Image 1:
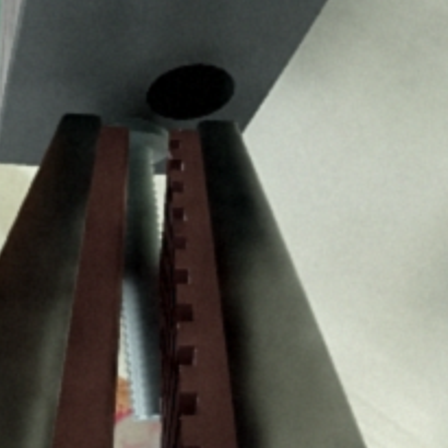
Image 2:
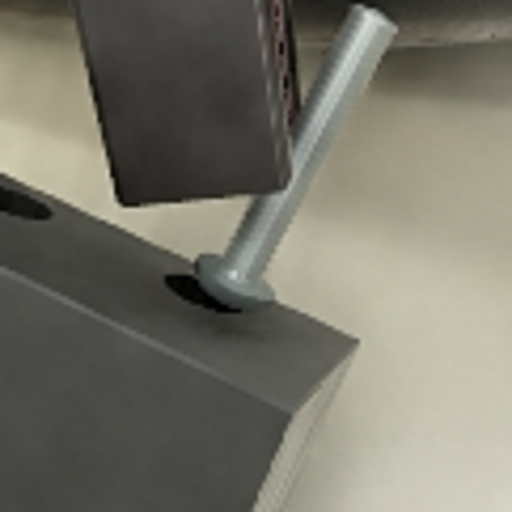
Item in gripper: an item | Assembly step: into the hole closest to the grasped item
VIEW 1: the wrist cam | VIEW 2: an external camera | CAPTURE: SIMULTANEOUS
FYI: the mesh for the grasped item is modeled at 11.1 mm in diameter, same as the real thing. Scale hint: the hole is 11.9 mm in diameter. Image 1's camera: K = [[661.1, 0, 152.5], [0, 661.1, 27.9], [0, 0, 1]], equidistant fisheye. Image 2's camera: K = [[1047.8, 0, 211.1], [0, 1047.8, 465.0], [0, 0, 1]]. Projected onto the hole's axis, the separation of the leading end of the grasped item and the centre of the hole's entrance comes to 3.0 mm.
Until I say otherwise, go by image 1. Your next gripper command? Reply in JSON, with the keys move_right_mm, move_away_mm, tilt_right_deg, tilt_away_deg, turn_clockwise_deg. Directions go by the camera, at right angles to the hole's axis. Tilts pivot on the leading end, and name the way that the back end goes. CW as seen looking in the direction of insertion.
{"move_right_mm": 9.2, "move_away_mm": -1.7, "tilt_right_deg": 1, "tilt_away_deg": -7, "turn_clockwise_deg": 0}
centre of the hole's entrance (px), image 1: (191, 93)
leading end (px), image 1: (126, 128)
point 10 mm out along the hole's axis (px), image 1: (203, 156)
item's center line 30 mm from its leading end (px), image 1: (150, 355)
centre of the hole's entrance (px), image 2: (204, 293)
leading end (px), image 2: (225, 299)
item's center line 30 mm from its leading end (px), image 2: (342, 78)
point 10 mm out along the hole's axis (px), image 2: (229, 224)
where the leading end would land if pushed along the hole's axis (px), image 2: (217, 320)
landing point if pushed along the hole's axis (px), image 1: (124, 110)

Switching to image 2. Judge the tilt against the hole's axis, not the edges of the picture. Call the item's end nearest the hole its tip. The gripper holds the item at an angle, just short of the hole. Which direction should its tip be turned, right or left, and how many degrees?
Right, 7.1 degrees

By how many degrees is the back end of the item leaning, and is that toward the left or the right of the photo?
7.1°, toward the right.
